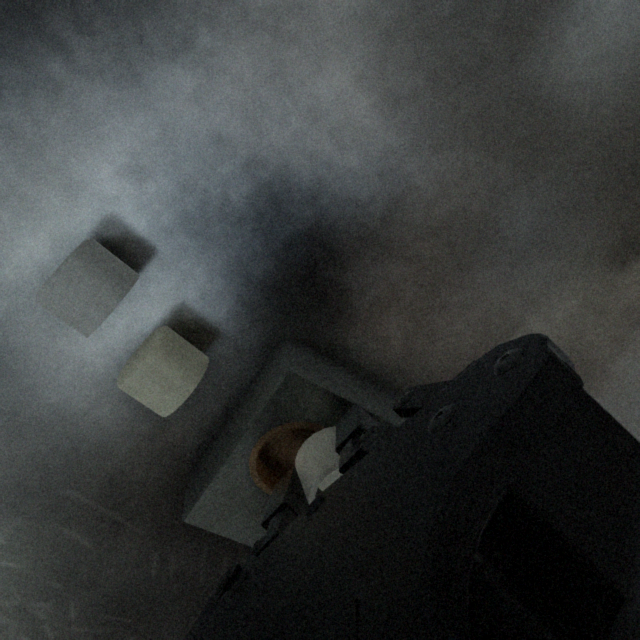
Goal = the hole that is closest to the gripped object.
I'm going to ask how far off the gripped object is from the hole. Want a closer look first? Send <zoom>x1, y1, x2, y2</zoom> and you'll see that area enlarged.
<zoom>210, 290, 420, 500</zoom>
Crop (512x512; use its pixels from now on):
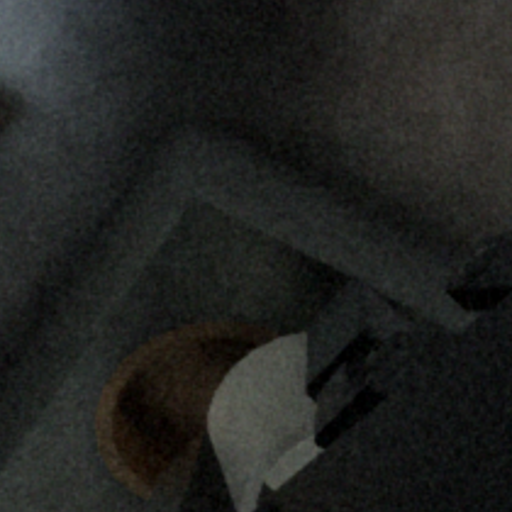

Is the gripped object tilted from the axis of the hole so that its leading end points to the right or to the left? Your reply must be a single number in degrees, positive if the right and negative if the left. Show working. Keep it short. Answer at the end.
Leading end at [293, 404]
10 mm back along its center line: [323, 467]
If it were straight, that would be at [309, 470]
The difference has a component of 14.1 px to the right
At about 10.38 px/mm, that's 14.1 / 10.38 = 1.4 mm
Its rear end leans asin(1.4 / 10) = 8° that way, so its leading end points to the left
Answer: -8

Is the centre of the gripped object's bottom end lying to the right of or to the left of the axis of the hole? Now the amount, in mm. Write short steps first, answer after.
Leading end at [293, 404], hole at [213, 419]
Gap along the axis ≈ 3.2 mm
Pushed straight in, it lands at [288, 385]
Its miss has a component of 80.7 px to the right
Scale that way ≈ 9.44 px/mm
Offset = 80.7 / 9.44 = 8.5 mm
Answer: 8.5 mm right

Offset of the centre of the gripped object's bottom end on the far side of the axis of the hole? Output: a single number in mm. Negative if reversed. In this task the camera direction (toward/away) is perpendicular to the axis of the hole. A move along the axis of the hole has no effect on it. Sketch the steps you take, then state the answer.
Leading end at [293, 404], hole at [213, 419]
Gap along the axis ≈ 3.2 mm
Pushed straight in, it lands at [288, 385]
Its miss has a component of 17.9 px nearer to the camera
Scale that way ≈ 7.58 px/mm
Offset = 17.9 / 7.58 = 2.4 mm
Answer: -2.4

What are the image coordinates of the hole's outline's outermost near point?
[195, 337]

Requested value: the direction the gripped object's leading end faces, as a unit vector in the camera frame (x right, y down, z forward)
[-0.27, -0.36, 0.89]

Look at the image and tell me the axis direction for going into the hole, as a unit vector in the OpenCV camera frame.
[-0.14, -0.39, 0.91]

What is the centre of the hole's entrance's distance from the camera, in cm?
13.6 cm

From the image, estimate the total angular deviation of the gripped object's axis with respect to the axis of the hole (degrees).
8
